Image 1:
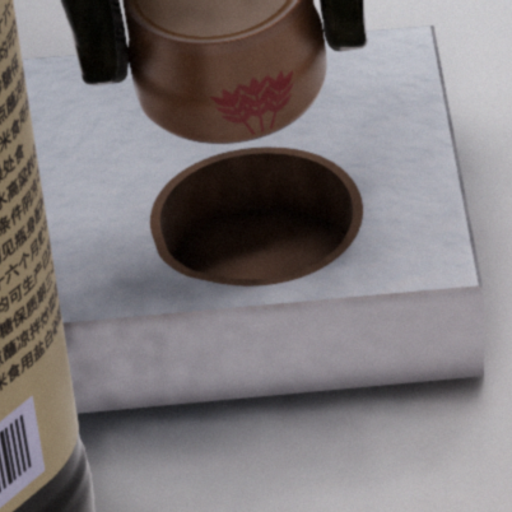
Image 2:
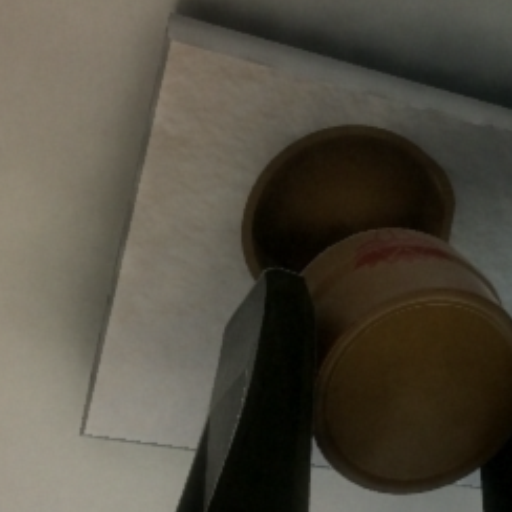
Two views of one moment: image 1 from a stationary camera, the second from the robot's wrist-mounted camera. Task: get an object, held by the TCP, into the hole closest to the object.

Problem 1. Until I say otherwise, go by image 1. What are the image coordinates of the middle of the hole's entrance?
(255, 214)

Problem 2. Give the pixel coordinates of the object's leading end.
(231, 80)

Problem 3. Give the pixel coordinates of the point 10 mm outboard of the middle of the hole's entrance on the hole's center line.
(251, 171)

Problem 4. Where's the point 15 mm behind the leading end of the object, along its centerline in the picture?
(220, 14)

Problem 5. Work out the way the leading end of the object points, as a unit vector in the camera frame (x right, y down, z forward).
[0.06, 0.66, 0.75]

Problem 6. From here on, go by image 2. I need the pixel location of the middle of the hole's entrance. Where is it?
(350, 228)

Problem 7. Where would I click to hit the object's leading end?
(381, 326)

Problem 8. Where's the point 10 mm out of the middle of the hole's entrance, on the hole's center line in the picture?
(360, 251)

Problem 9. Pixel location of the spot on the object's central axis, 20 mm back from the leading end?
(420, 388)

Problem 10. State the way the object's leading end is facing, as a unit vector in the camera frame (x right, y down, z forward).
[-0.29, -0.37, 0.88]

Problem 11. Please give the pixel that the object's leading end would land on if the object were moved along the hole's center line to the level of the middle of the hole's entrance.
(353, 255)

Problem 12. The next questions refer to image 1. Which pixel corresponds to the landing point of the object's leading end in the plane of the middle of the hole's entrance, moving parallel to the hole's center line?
(242, 198)

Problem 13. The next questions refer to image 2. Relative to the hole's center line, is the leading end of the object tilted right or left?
Left

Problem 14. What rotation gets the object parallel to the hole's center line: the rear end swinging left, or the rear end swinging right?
Left

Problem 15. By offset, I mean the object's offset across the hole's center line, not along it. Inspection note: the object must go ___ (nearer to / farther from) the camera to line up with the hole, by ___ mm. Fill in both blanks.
Nearer to, 5 mm
